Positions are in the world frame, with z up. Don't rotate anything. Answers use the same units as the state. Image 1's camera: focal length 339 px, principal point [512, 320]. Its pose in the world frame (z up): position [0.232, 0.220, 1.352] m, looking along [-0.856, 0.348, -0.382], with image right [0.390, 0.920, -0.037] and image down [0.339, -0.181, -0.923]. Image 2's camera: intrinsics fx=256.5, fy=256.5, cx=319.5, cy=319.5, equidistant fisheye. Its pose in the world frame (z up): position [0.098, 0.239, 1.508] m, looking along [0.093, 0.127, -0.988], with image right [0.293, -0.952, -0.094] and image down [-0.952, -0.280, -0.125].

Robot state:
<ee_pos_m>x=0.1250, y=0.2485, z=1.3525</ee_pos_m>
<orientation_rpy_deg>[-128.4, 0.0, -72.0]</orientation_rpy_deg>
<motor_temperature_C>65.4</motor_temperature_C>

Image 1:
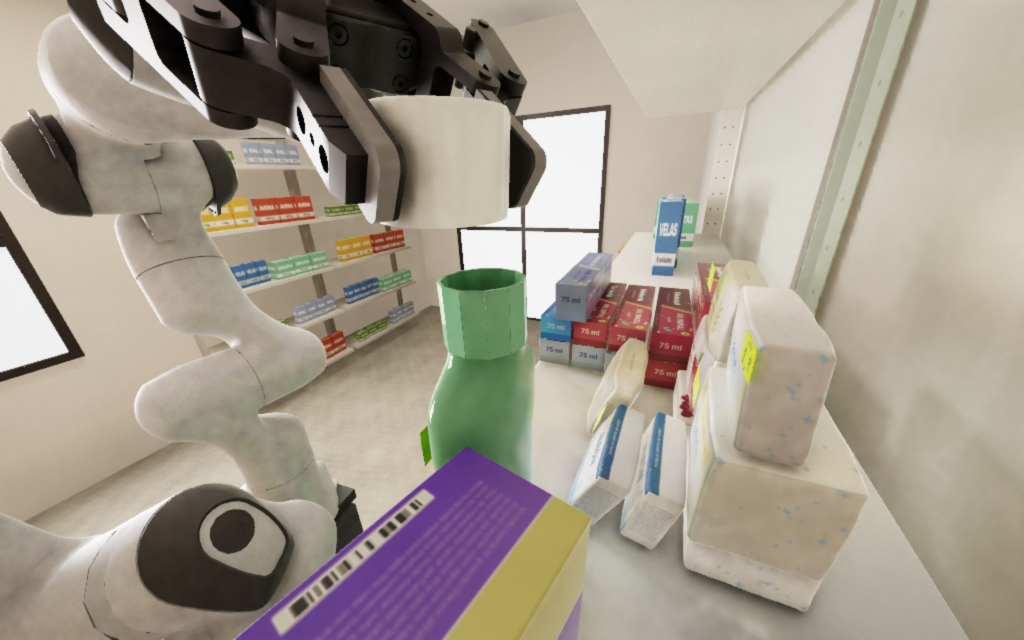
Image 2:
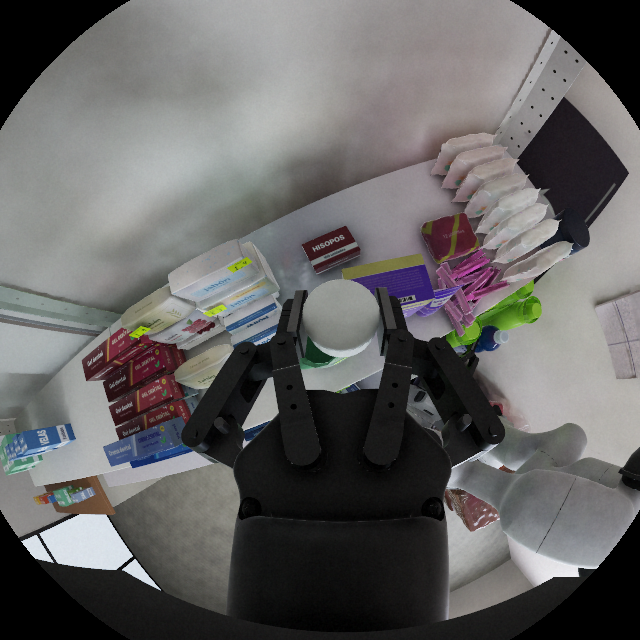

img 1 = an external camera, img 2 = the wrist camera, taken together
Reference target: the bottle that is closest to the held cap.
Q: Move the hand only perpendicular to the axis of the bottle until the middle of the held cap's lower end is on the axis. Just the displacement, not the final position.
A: x=-0.0157, y=0.0160, z=0.0000
